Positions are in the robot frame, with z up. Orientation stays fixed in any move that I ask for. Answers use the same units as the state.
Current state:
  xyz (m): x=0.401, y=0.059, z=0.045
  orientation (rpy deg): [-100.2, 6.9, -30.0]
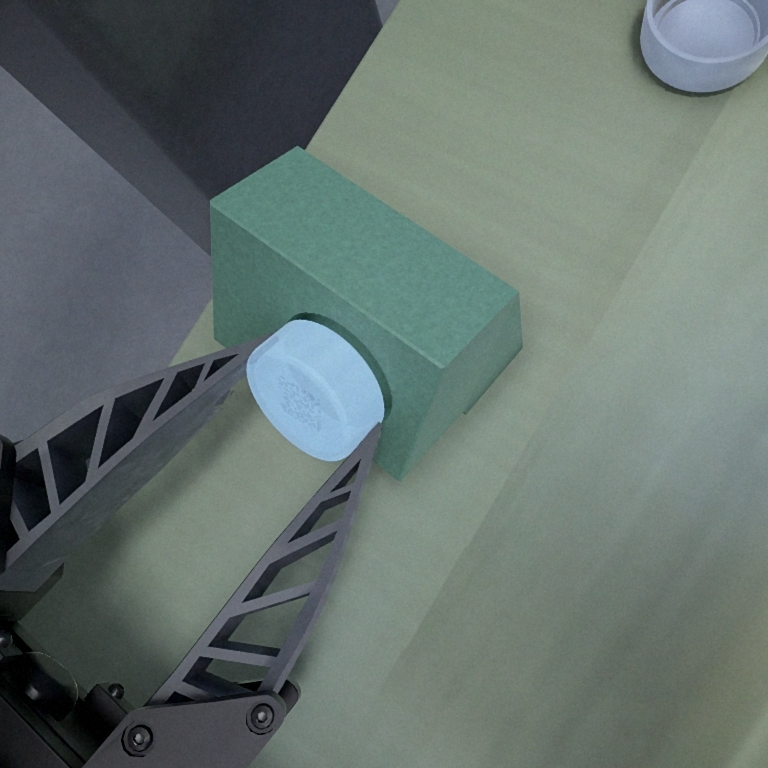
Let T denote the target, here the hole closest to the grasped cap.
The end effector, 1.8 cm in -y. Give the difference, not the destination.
x=0.000, y=-0.018, z=0.000

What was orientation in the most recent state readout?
[-100.2, 6.9, -30.0]
